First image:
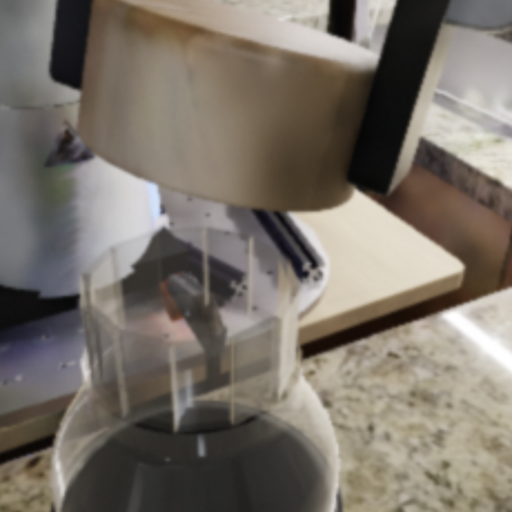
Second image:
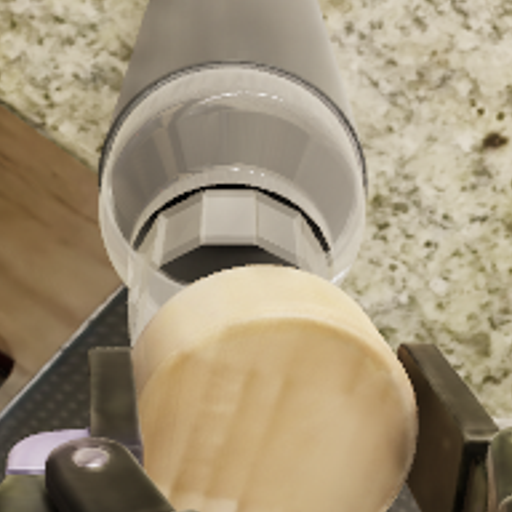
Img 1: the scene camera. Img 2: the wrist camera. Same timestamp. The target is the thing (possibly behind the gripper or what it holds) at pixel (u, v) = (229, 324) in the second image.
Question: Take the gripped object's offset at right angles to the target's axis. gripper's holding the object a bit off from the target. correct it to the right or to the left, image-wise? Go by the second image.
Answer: to the left

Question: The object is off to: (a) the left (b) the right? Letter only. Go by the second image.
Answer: b

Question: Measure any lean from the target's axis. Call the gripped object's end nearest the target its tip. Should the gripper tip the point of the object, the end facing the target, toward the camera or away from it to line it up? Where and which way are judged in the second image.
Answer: Toward the camera

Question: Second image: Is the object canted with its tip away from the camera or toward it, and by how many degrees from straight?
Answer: Tip away from the camera, 12°

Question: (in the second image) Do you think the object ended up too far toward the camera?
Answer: Yes

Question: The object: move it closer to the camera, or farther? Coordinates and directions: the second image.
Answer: Farther

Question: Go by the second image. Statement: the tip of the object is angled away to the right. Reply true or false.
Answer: false

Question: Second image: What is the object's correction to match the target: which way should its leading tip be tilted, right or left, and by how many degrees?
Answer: Right, 9 degrees

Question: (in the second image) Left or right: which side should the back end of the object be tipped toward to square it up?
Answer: Left
